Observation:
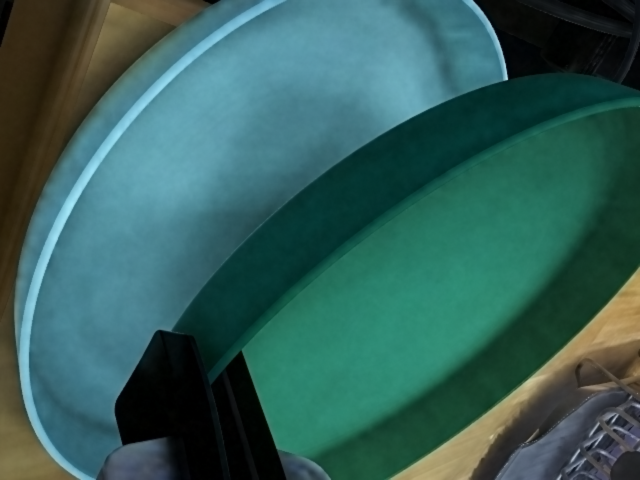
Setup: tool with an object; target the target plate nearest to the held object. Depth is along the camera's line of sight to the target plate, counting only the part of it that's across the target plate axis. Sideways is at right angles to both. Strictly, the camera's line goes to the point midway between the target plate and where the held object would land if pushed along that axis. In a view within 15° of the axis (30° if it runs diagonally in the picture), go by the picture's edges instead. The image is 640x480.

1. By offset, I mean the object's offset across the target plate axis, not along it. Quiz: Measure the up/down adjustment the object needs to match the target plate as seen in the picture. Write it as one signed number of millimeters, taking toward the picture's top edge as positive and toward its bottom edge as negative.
-7.4 mm
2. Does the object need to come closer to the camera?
Yes.
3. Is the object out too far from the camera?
Yes
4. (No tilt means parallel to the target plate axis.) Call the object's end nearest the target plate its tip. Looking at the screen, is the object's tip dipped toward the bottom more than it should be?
No
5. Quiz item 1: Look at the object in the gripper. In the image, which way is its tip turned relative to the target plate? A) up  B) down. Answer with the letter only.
A
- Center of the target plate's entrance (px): [319, 270]
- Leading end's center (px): [400, 308]
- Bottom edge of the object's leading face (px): [198, 473]
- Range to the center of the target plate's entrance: 21.0 cm
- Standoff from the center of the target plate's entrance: 25.3 mm
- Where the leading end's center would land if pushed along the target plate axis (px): [346, 264]
